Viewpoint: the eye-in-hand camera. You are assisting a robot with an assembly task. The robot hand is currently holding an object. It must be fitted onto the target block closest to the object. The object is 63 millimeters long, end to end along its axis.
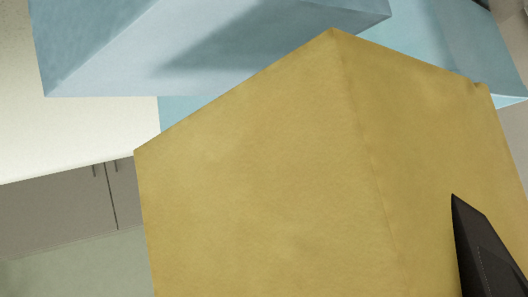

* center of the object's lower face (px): [313, 116]
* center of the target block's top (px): [221, 56]
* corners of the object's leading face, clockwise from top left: [132, 150], [330, 22], [487, 84], [304, 164]
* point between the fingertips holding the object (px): [345, 231]
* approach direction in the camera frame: [-0.24, -0.96, 0.13]
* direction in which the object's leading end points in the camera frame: [-0.19, -0.94, 0.29]
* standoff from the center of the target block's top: 0.0201 m
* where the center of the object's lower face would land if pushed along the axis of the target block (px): [291, 35]
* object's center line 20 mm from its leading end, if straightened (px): [335, 200]

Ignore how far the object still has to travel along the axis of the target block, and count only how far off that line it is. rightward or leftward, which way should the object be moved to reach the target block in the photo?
leftward

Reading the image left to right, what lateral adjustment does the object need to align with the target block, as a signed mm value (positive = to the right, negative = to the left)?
-17.5 mm

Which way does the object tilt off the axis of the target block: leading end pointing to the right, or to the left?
right

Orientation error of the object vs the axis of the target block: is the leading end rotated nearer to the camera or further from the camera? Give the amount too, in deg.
10° further

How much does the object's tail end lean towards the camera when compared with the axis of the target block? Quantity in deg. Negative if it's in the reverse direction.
10

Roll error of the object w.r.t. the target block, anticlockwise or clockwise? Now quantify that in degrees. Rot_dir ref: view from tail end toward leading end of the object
2° clockwise

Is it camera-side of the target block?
Yes.

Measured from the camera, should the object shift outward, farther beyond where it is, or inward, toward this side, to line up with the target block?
Outward
